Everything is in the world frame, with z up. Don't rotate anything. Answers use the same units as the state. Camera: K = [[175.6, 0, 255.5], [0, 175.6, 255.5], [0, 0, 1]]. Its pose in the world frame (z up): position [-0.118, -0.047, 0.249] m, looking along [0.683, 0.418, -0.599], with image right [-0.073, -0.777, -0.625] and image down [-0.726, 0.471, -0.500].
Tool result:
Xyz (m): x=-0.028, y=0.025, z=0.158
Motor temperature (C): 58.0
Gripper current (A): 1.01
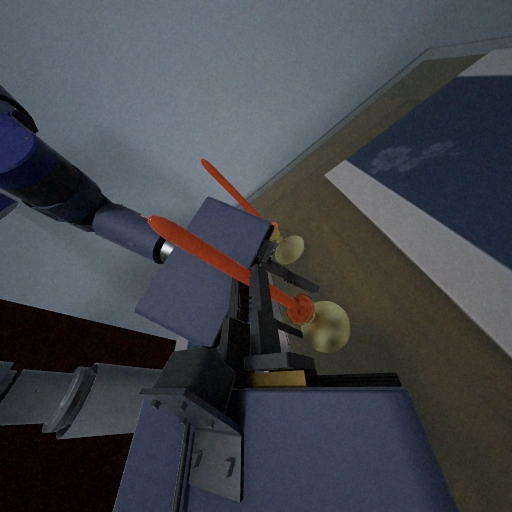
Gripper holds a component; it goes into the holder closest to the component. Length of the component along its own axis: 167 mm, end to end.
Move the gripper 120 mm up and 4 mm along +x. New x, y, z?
x=-0.024, y=0.025, z=0.278

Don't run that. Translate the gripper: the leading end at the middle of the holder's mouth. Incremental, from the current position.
x=-0.006, y=-0.005, z=-0.007
